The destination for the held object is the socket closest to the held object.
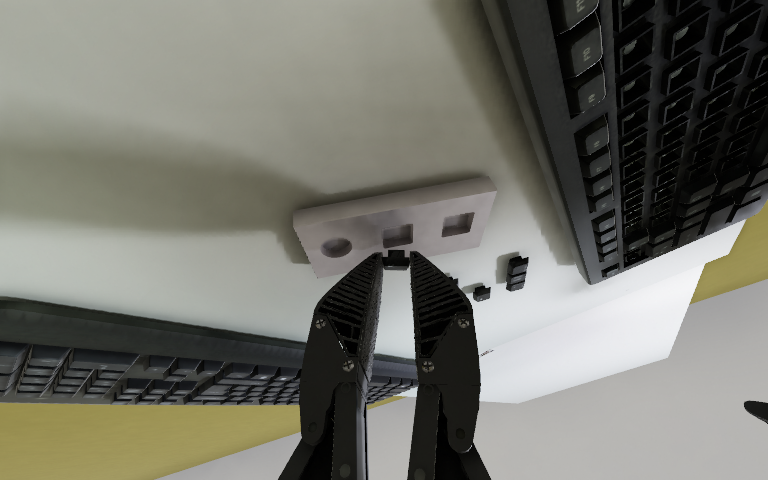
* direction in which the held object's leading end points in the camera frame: [0.02, -0.95, 0.30]
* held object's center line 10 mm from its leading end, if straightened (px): (399, 265)
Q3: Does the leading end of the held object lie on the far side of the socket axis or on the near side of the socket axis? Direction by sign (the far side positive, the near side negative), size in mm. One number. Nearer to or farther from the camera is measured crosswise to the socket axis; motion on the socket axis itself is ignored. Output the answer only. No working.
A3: 1.5
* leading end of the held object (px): (396, 252)
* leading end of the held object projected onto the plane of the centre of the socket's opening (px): (392, 239)
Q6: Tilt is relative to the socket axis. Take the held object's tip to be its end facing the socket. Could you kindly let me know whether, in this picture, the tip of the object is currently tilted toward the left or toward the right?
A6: The tip is tilted toward the right.
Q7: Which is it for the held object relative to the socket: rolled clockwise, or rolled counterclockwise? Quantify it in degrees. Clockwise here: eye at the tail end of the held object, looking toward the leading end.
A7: 0°
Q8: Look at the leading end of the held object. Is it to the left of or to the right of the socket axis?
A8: left
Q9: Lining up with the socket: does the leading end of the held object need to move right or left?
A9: right
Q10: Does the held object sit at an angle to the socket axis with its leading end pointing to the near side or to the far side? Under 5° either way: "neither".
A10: near side
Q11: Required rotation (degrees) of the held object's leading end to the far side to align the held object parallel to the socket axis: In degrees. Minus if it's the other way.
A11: 20
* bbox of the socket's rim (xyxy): [381, 223, 413, 248]
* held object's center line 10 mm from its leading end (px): (396, 268)
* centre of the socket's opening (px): (397, 236)
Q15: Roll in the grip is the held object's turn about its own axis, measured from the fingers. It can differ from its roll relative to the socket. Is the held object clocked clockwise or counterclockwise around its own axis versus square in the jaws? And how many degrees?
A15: 6° clockwise
